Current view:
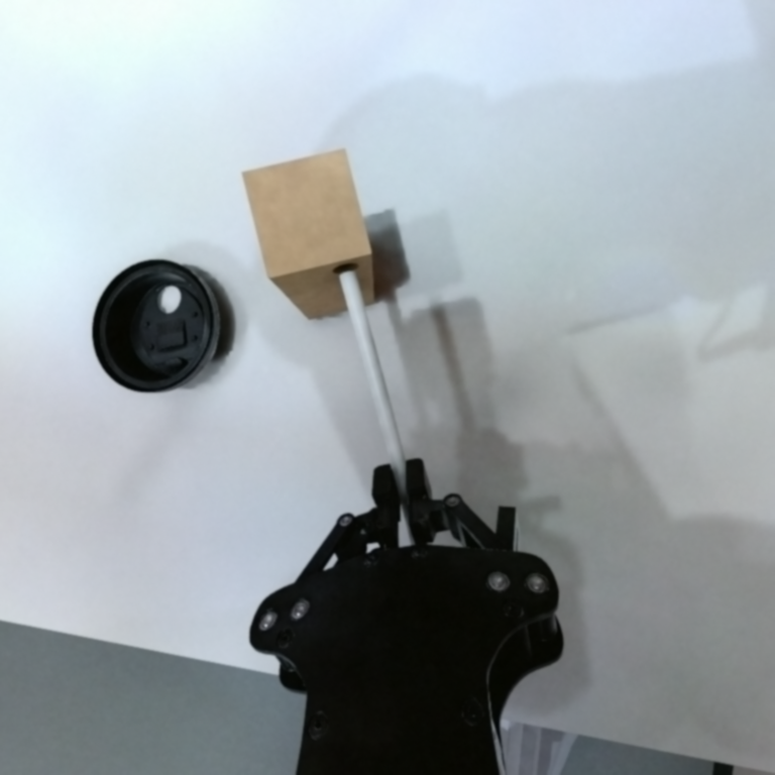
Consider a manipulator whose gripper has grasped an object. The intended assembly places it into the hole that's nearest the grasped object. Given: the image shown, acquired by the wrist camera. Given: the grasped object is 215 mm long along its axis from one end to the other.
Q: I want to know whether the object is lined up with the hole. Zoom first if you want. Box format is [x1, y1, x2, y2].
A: [300, 220, 410, 330]
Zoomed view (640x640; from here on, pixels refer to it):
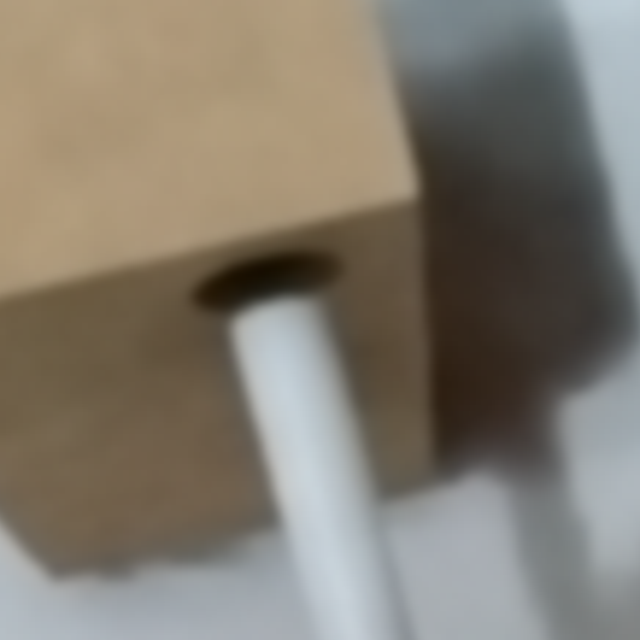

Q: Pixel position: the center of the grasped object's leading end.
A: [278, 317]

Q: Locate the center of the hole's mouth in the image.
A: [268, 282]

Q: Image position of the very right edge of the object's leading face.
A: [324, 306]

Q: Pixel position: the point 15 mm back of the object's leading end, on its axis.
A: [325, 500]

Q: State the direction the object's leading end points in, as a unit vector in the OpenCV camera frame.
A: [-0.25, -0.97, 0.00]

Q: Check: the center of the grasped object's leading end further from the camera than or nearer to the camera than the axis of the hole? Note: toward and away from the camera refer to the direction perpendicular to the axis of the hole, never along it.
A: further

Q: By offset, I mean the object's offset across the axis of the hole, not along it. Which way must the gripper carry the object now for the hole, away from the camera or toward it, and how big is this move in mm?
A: Toward the camera, 3.1 mm.

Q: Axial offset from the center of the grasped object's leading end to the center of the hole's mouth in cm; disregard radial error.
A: 0.18 cm

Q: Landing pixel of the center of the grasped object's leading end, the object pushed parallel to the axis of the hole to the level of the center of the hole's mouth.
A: [272, 295]

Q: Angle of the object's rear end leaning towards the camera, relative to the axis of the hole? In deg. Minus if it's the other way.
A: -1
